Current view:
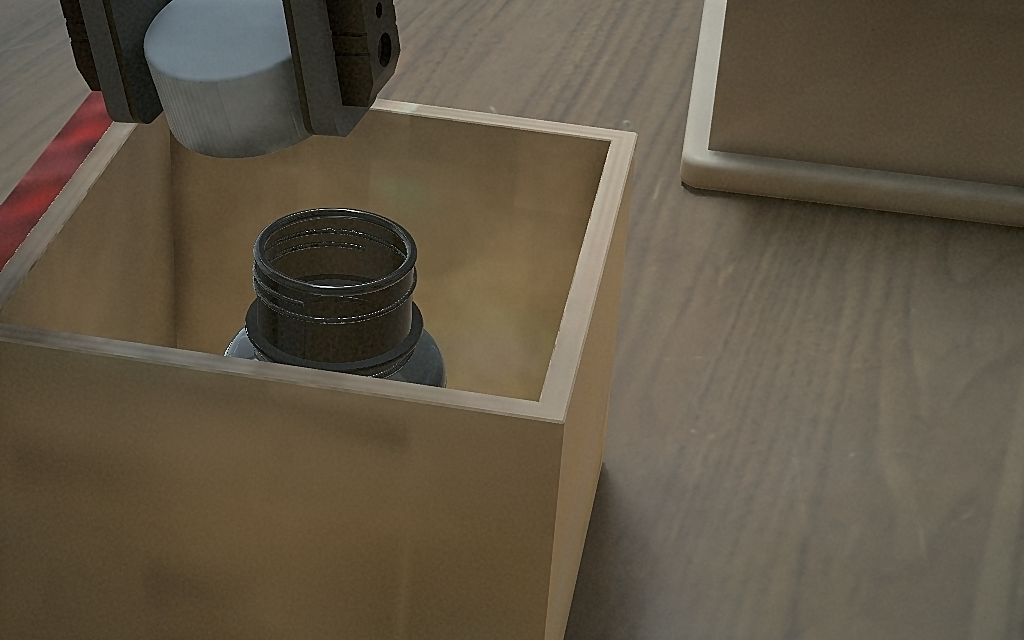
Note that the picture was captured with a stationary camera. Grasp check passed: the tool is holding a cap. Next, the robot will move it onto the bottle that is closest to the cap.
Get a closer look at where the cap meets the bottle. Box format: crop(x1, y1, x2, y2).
crop(60, 0, 550, 490)
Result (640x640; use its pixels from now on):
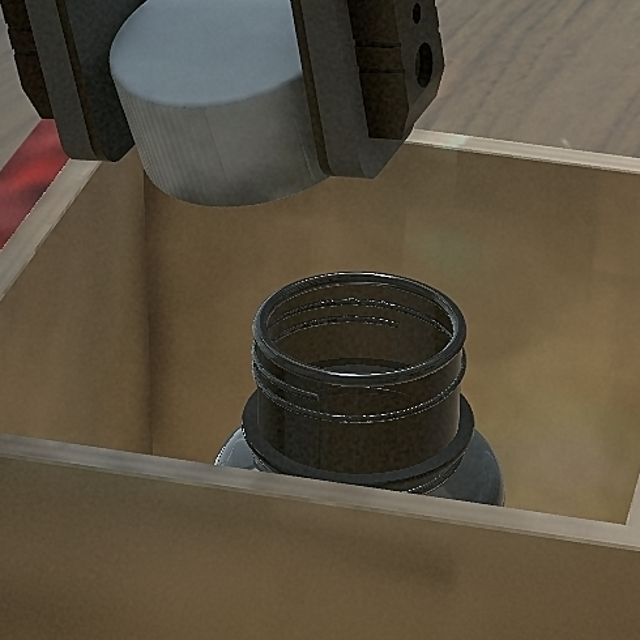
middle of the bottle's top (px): (360, 321)
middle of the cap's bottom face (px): (260, 130)
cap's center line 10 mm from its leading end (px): (244, 77)
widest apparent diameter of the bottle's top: 214 px
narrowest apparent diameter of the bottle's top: 109 px
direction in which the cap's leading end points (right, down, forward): [0.16, 0.72, 0.67]

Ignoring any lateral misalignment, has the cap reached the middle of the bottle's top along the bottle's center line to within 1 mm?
no
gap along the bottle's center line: 25.5 mm
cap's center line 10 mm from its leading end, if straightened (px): (260, 70)
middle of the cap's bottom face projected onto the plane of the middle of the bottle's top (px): (261, 277)

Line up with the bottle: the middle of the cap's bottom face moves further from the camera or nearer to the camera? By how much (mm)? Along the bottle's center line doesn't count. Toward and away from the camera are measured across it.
13.1 mm nearer

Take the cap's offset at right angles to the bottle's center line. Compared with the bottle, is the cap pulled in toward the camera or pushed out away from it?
Pushed out

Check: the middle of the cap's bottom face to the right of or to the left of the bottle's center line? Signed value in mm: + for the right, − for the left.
-15.1

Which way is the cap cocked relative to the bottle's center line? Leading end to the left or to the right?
right

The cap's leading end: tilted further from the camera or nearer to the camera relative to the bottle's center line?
further

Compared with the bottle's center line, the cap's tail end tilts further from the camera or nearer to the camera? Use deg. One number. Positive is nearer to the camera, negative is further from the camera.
+9
